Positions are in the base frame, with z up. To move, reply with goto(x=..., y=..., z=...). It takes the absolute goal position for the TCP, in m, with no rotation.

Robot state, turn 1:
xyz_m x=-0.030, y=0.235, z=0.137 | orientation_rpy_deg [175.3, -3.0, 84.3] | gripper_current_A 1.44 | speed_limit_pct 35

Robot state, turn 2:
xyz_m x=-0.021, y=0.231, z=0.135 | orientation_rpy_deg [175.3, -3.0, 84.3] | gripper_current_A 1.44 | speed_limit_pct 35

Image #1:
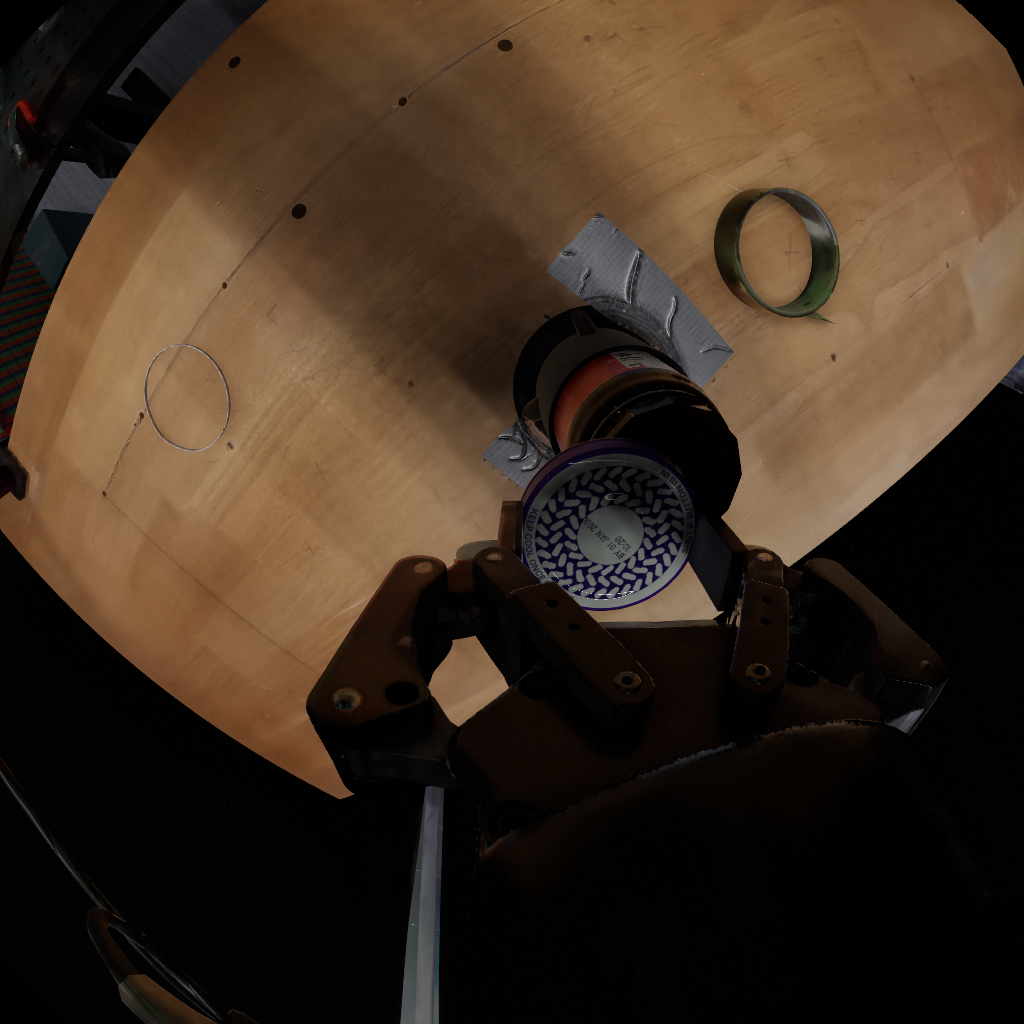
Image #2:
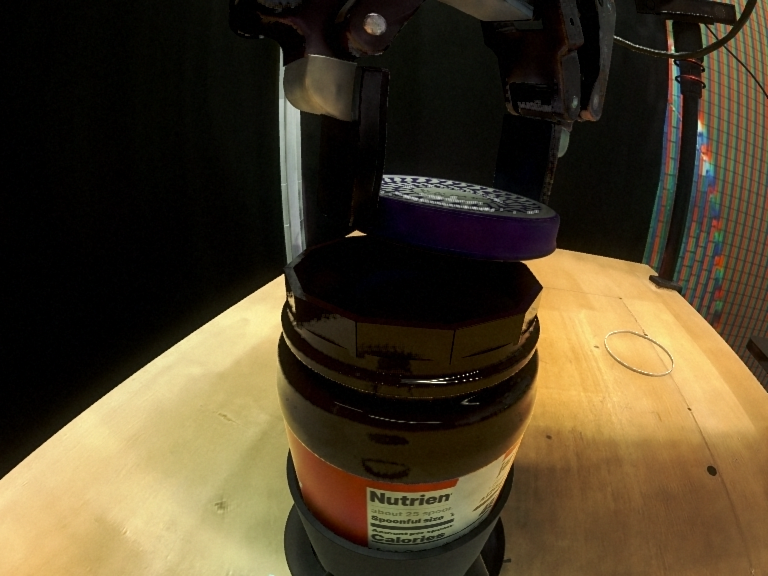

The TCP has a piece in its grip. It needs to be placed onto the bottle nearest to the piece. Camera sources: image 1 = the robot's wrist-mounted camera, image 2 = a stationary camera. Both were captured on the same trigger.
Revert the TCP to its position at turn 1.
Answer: goto(x=-0.030, y=0.235, z=0.137)

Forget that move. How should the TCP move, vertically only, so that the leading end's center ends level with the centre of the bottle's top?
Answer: goto(x=-0.021, y=0.231, z=0.130)
